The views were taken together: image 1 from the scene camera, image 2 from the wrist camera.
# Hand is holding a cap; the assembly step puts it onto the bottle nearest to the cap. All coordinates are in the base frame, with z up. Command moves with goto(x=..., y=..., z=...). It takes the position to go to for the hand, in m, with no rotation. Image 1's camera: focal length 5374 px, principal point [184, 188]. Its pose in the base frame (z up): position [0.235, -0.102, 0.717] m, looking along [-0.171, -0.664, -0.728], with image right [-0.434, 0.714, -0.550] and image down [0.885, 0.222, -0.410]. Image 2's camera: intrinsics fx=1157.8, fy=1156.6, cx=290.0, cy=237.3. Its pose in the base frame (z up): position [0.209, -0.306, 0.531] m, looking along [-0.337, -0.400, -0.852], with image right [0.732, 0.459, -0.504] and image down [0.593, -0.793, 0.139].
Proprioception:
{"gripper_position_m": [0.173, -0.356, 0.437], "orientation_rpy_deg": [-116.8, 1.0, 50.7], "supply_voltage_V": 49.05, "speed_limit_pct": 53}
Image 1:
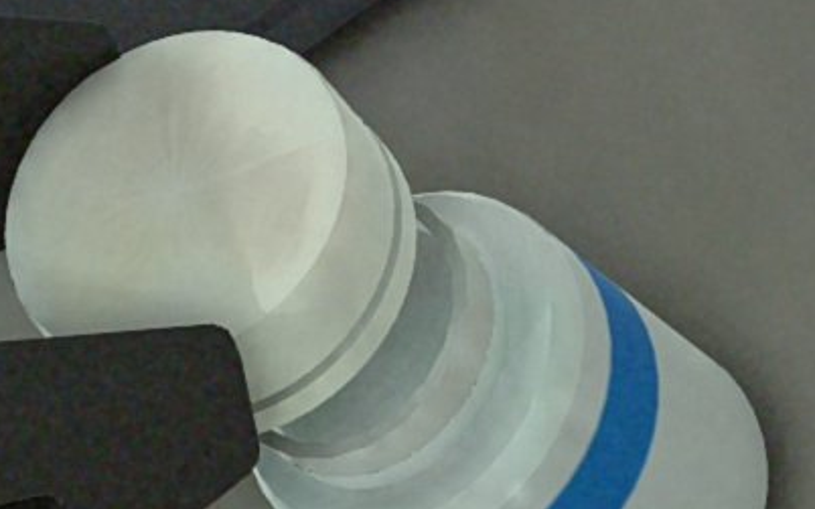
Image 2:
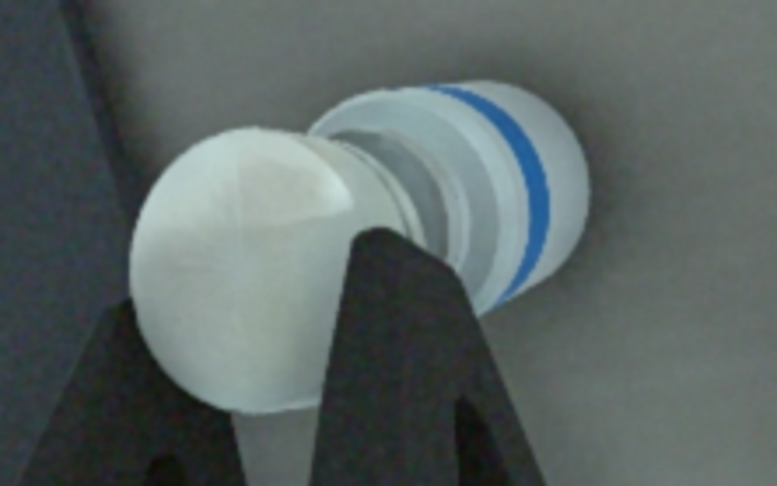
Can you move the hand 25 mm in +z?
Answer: goto(x=0.173, y=-0.356, z=0.462)

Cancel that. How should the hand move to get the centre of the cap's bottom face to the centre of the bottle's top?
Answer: goto(x=0.173, y=-0.352, z=0.428)
